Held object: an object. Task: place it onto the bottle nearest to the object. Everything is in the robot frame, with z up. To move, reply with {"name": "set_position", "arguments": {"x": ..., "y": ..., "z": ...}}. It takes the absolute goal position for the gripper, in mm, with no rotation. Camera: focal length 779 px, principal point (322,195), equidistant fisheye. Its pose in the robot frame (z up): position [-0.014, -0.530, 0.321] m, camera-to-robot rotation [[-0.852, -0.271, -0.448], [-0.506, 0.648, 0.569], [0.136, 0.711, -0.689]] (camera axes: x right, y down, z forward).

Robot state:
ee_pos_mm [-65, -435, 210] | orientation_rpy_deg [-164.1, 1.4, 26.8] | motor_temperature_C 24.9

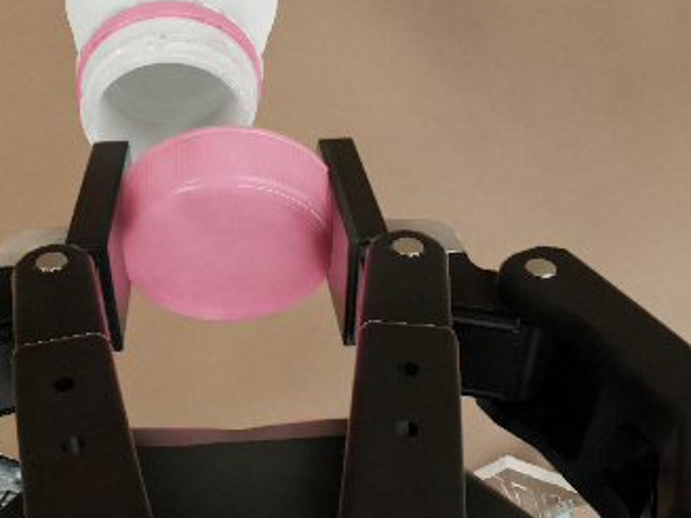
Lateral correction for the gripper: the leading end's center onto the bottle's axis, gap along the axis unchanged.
{"name": "set_position", "arguments": {"x": -55, "y": -431, "z": 210}}

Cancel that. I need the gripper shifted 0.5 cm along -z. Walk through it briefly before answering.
Now at [-65, -435, 210]
Move by [0, 0, -5]
x: -65 + 0 = -65
y: -435 + 0 = -435
z: 210 - 5 = 205
=> {"name": "set_position", "arguments": {"x": -65, "y": -435, "z": 205}}
